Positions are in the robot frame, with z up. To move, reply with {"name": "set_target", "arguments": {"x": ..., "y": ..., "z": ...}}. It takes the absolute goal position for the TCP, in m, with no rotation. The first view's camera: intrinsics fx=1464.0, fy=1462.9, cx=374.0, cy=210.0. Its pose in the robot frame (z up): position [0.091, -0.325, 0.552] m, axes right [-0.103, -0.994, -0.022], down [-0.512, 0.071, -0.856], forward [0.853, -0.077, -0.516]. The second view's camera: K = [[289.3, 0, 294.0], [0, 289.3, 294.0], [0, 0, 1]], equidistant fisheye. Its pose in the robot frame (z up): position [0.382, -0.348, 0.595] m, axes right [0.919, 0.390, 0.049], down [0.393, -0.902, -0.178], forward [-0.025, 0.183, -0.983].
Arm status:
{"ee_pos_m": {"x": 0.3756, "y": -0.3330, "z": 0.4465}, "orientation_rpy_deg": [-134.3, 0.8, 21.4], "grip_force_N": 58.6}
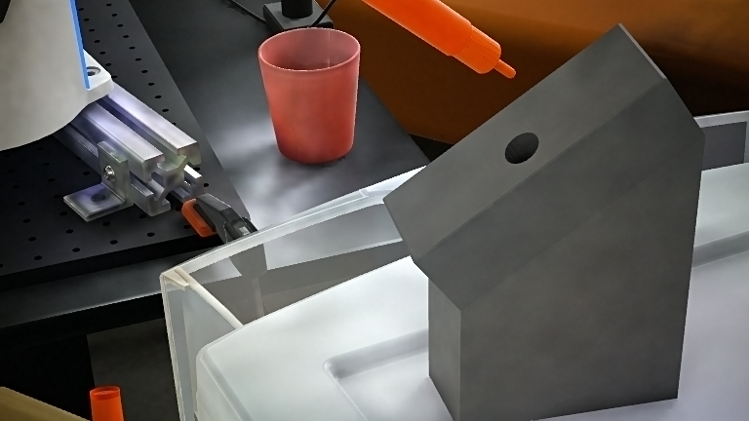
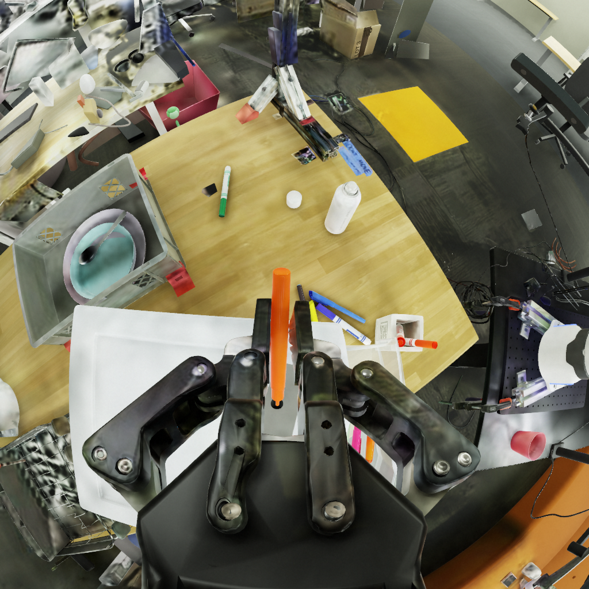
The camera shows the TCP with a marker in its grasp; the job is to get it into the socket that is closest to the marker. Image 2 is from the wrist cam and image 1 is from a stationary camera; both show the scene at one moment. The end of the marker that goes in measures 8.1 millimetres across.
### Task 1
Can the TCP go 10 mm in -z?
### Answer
{"name": "set_target", "arguments": {"x": 0.3756, "y": -0.3330, "z": 0.4365}}

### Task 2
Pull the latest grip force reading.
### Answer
58.6 N
